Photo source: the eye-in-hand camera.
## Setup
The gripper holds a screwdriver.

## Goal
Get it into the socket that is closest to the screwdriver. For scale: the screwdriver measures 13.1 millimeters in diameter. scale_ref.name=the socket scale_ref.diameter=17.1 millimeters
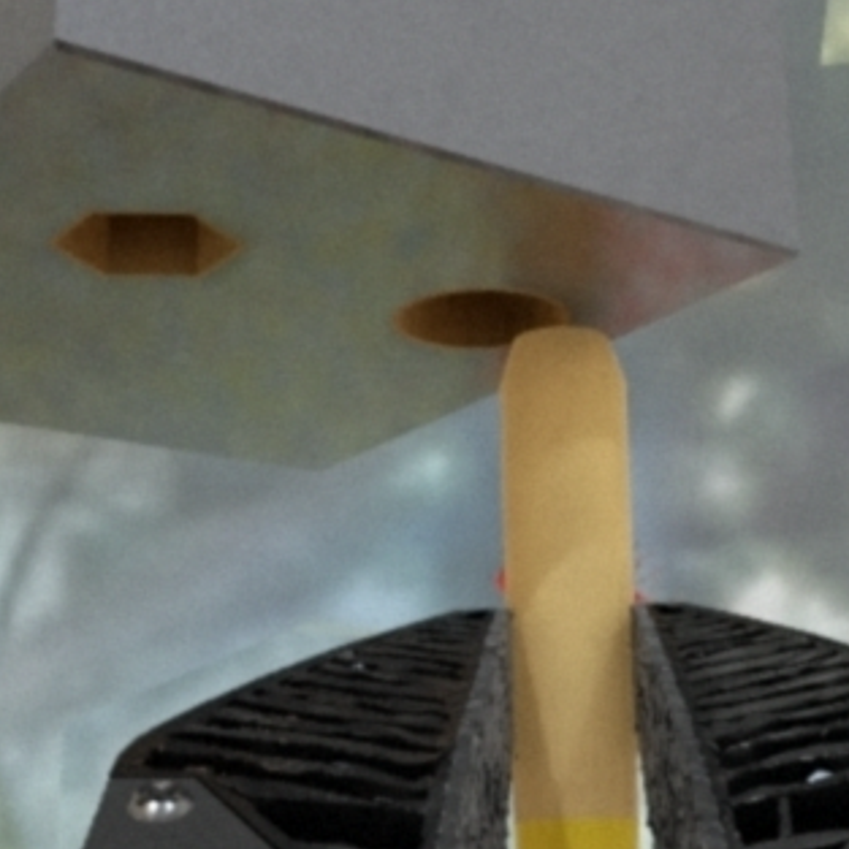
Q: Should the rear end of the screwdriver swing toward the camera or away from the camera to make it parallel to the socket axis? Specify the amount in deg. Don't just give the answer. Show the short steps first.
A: Leading end at (561, 342)
30 mm back along its center line: (570, 624)
If it were straight, that would be at (574, 624)
The difference has a component of 0.5 px away from the camera
At about 1.9 px/mm, that's 0.5 / 1.9 = 0.3 mm
Its rear end leans asin(0.3 / 30) = 1° that way, so its leading end points toward the camera
=> Toward, 1°
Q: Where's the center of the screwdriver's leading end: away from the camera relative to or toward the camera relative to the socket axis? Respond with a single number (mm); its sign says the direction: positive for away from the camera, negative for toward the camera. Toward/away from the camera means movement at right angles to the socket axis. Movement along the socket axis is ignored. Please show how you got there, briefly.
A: Leading end at (561, 342), socket at (481, 320)
Gap along the axis ≈ 2.0 mm
Pushed straight in, it lands at (560, 324)
Its miss has a component of 7.6 px away from the camera
Scale that way ≈ 3.29 px/mm
Offset = 7.6 / 3.29 = 2.3 mm
=> 2.3
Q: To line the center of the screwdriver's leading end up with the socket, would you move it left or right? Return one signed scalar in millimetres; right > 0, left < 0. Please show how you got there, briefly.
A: Leading end at (561, 342), socket at (481, 320)
Gap along the axis ≈ 2.0 mm
Pushed straight in, it lands at (560, 324)
Its miss has a component of 78.9 px right
Scale that way ≈ 9.54 px/mm
Offset = 78.9 / 9.54 = 8.3 mm
=> -8.3
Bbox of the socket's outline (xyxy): [399, 290, 563, 347]
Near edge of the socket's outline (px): (478, 290)
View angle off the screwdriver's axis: 71°
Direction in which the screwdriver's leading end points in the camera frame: [-0.03, -0.96, 0.29]
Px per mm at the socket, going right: 9.6
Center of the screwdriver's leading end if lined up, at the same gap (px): (481, 337)
